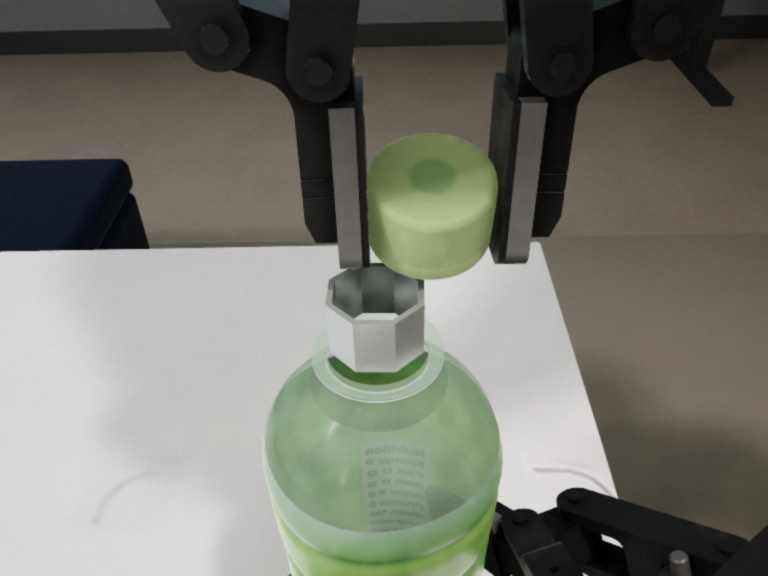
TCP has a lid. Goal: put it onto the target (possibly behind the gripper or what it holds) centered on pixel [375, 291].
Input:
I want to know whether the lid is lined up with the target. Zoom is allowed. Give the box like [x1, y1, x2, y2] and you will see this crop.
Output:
[200, 100, 540, 440]
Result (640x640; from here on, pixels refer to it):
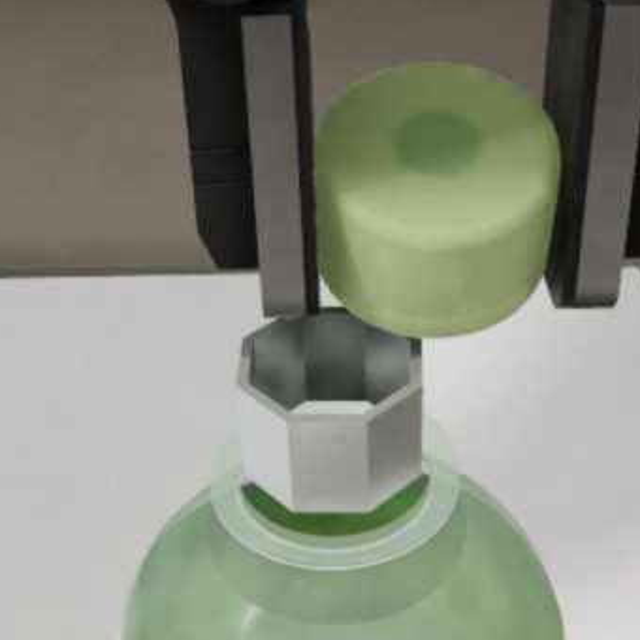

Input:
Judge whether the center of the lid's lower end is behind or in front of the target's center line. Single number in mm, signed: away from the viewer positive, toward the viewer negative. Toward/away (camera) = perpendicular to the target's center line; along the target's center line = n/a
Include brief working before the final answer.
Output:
Leading end at (430, 243), target at (330, 361)
Gap along the axis ≈ 8.1 mm
Pushed straight on, it lands at (429, 296)
Its miss has a component of 64.4 px away from the viewer
Scale that way ≈ 4.87 px/mm
Offset = 64.4 / 4.87 = 13.2 mm
=> 13.2

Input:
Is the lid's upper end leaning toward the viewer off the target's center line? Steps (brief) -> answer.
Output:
If it were straight, the lid would be seen about 56° from end-on
It's seen about 39° from end-on
Its upper end leans 56 - 39 = 17° toward the viewer, so its leading end points away from the viewer
=> yes

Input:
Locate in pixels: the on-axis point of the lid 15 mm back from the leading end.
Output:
(436, 161)

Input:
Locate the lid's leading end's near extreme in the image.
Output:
(432, 338)

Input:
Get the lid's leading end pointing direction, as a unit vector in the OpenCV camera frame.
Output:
[0.01, 0.57, 0.83]

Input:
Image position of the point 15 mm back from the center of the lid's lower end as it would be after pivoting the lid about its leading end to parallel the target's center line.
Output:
(432, 137)

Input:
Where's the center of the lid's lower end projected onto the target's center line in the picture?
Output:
(328, 307)
